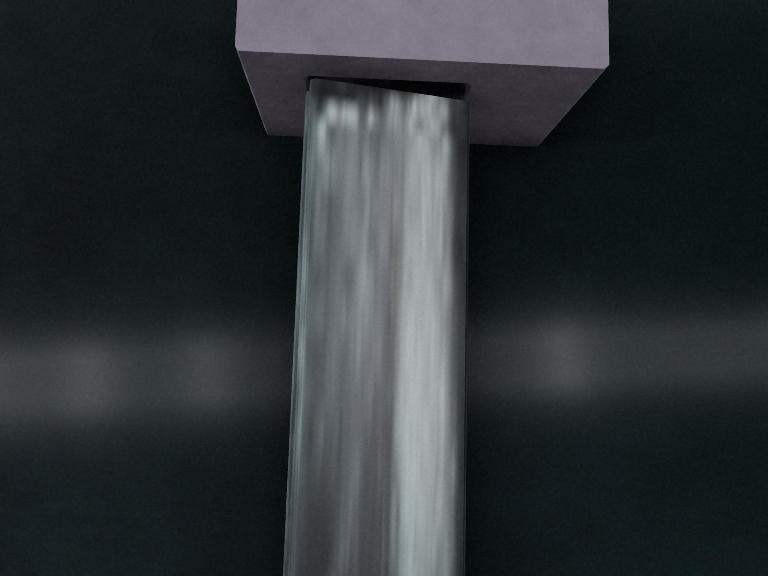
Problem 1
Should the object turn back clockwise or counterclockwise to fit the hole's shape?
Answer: counterclockwise
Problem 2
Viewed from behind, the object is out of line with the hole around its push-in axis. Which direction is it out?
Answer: Clockwise
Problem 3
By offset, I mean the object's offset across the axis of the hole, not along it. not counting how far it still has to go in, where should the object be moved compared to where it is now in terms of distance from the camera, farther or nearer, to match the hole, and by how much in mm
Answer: farther, 3.6 mm
